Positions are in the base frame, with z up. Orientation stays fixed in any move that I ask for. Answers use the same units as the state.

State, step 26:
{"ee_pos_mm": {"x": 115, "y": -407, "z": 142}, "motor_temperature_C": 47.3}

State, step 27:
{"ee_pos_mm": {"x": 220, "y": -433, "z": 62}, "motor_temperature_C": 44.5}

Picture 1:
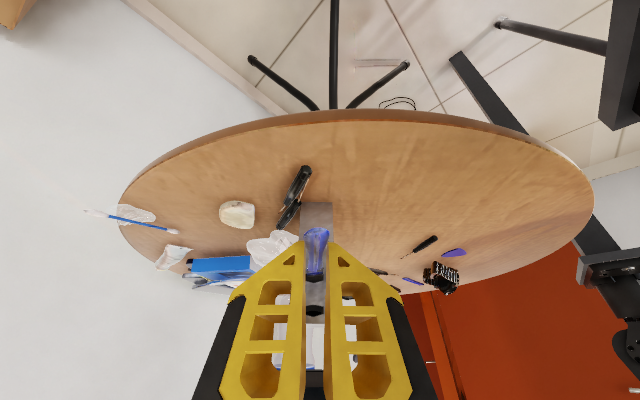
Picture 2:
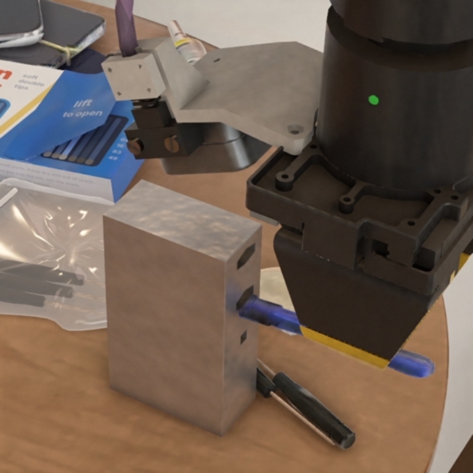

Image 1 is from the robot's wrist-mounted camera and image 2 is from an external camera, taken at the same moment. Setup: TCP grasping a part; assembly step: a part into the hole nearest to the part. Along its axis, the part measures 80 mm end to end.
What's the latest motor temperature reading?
44.5 C
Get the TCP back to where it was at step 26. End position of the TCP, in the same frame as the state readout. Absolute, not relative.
{"x": 115, "y": -407, "z": 142}
